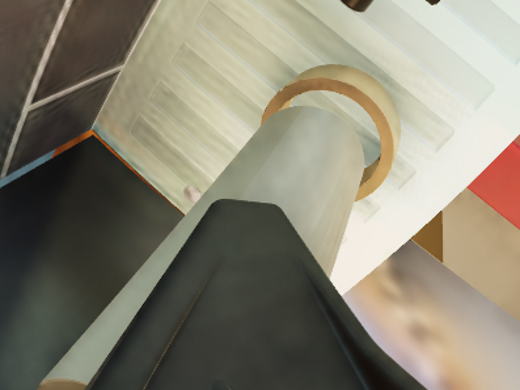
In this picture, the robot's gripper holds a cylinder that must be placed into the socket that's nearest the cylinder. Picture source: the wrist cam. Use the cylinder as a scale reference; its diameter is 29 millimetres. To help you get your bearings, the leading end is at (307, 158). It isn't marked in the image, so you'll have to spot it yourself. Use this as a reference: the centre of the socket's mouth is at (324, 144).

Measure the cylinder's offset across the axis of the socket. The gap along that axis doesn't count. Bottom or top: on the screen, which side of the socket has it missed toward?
top
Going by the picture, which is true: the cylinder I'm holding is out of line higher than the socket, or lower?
higher
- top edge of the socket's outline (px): (325, 90)
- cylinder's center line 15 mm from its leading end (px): (292, 186)
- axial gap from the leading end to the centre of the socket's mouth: 17.4 mm
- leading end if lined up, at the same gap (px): (306, 171)
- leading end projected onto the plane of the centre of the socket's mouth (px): (326, 132)
